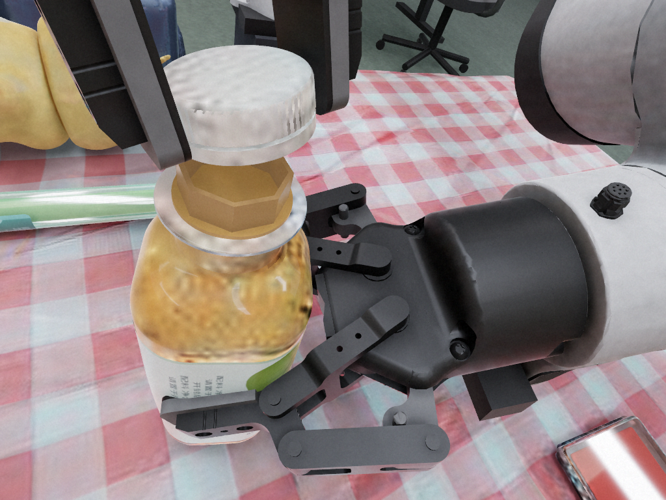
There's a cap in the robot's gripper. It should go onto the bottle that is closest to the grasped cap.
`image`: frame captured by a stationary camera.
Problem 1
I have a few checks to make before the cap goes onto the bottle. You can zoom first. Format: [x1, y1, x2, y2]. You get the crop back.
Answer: [90, 10, 330, 250]
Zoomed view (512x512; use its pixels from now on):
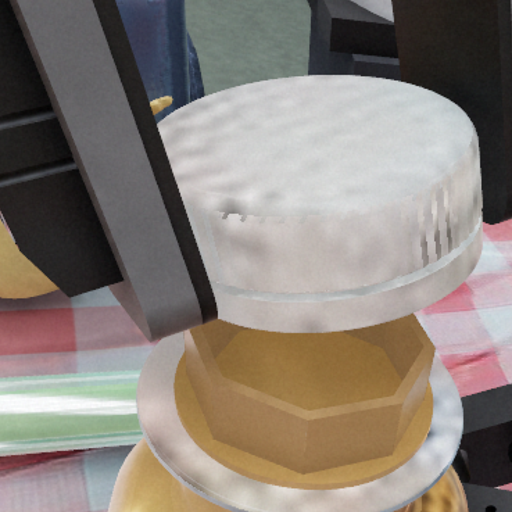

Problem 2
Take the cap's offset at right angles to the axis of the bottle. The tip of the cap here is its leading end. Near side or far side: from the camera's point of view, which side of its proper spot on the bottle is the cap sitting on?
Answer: Far side

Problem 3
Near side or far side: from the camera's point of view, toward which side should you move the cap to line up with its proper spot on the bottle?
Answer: Near side

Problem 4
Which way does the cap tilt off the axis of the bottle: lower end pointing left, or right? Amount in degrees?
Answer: 13 degrees right

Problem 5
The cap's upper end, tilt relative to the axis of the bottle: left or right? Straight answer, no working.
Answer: Left

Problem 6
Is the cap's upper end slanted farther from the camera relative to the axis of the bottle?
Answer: Yes

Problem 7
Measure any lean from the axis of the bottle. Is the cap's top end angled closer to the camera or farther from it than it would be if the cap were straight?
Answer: It's angled farther from the camera.

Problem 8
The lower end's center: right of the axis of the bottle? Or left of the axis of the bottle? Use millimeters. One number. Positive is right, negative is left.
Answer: +1

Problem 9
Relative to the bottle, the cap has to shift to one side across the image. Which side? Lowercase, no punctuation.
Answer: left

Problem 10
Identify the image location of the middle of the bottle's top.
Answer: (313, 331)

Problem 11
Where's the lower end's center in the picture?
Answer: (330, 247)

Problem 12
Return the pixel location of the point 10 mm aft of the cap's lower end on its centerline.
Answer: (315, 162)

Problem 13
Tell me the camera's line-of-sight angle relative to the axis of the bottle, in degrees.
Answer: 50

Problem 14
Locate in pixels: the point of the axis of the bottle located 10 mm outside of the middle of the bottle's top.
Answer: (318, 263)

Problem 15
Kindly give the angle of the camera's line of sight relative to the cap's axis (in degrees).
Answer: 62

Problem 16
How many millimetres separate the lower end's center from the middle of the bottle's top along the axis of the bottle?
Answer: 10 mm

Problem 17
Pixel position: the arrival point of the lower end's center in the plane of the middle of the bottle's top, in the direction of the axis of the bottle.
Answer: (324, 317)

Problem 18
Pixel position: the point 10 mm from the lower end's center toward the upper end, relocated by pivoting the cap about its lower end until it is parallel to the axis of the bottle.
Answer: (337, 168)
